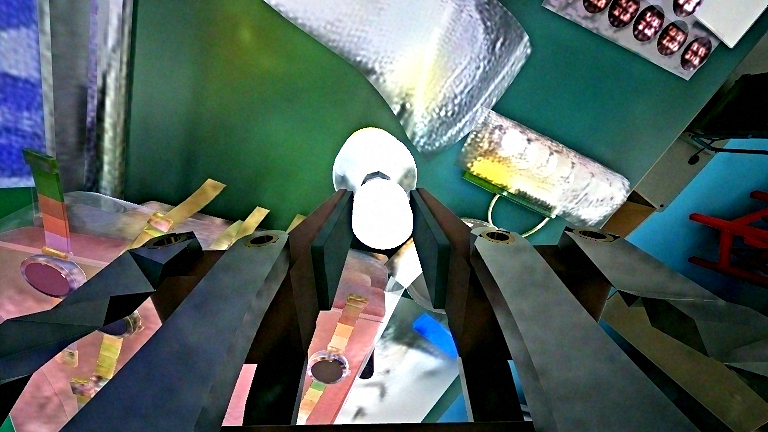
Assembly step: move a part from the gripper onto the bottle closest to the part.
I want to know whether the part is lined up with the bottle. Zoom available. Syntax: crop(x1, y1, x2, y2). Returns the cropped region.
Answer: crop(340, 160, 450, 270)
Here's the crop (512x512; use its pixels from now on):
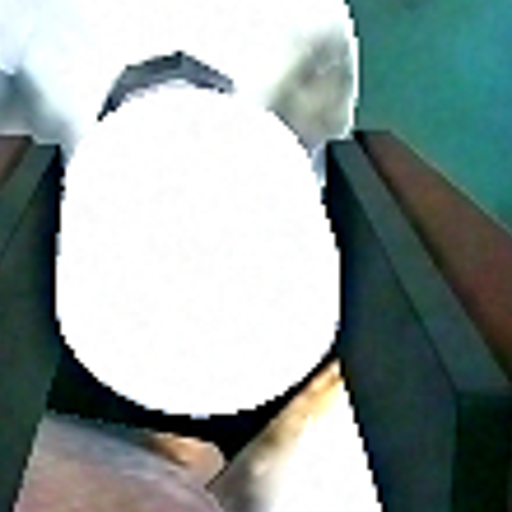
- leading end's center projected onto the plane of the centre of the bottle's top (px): [187, 131]
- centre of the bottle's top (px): [171, 150]
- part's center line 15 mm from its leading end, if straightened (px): [191, 254]
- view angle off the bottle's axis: 14 deg
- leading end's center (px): [189, 208]
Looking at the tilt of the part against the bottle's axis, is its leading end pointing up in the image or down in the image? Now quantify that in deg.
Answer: up, 12 deg
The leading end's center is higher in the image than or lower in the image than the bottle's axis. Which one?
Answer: higher
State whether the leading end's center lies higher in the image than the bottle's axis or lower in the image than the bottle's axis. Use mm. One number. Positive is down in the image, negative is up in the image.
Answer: -2.7
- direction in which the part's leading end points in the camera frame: [-0.02, -0.54, 0.84]
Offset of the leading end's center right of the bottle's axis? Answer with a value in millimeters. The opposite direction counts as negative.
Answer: 2.2
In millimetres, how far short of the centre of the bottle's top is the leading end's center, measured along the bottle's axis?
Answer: Can't tell exactly when looking along the axis: roughly 23 to 39 mm. A side view would help.
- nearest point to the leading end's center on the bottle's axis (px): [169, 231]
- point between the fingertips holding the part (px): [195, 233]
